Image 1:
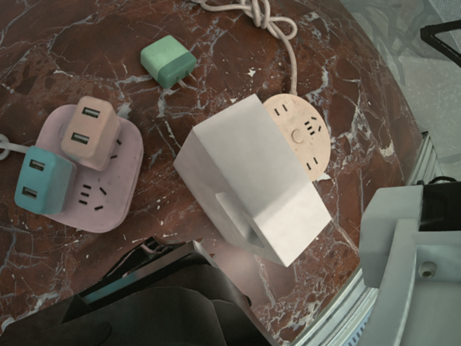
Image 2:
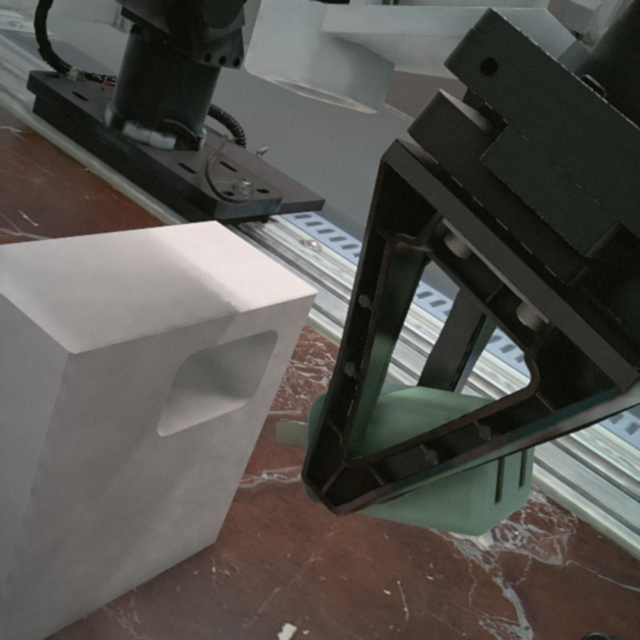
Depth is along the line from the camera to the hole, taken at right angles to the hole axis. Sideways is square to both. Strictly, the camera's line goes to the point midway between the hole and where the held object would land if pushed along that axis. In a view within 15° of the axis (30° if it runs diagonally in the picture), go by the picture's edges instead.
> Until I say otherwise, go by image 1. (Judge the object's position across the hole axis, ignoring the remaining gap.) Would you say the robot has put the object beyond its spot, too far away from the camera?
No
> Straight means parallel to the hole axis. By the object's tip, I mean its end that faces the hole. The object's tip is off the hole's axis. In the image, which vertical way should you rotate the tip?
Down
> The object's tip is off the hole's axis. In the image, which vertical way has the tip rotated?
Up
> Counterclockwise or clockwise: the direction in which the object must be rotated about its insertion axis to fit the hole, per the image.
counterclockwise
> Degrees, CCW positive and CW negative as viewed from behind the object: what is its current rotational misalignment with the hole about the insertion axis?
-10°
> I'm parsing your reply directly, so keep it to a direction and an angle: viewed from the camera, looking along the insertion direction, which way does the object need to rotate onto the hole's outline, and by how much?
counterclockwise 10°
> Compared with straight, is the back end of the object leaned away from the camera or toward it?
Toward the camera
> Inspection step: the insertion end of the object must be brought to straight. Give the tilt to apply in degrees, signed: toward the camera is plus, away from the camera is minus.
23°
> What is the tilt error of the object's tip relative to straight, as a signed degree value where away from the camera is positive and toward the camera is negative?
+23°
